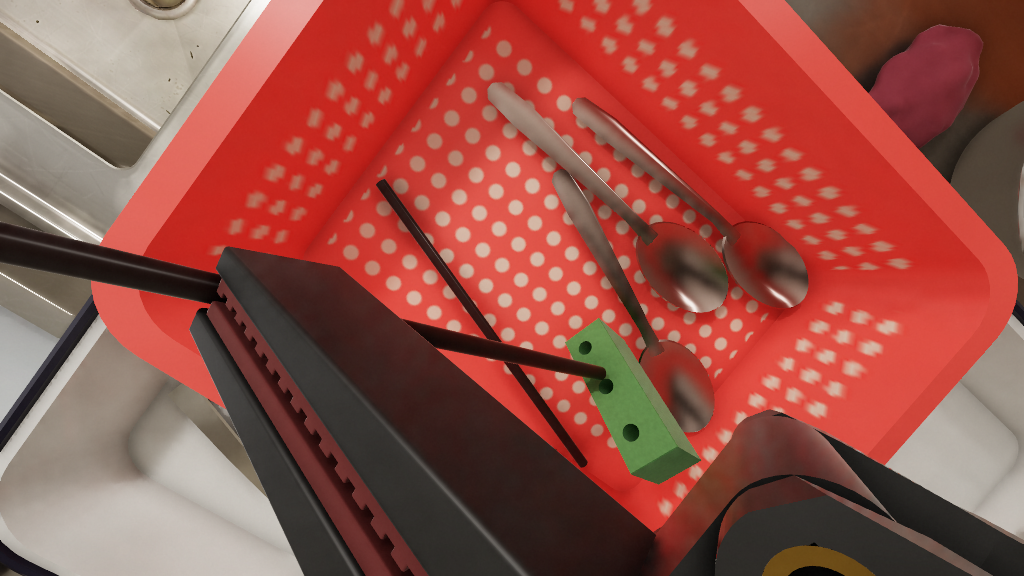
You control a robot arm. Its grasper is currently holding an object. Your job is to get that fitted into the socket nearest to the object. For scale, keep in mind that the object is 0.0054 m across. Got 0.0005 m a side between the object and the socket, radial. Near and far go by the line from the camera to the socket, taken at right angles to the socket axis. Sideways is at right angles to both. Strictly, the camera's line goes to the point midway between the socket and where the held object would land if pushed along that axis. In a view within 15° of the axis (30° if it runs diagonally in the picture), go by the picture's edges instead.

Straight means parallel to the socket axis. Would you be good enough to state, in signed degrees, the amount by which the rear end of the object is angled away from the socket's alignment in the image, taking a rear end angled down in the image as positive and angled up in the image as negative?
+12°
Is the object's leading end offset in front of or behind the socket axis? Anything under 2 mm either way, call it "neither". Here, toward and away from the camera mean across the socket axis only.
neither
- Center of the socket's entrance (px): x=605, y=386
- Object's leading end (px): x=600, y=373
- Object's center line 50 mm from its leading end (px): x=513, y=354
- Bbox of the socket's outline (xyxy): [598, 378, 613, 394]
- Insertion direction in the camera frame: [0.60, 0.45, 0.66]
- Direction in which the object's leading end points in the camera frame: [0.68, 0.26, 0.68]
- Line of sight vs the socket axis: 30°
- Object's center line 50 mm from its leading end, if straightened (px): x=527, y=323
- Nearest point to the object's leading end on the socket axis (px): x=599, y=382
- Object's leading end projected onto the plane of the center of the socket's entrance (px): x=607, y=378
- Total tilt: 12°
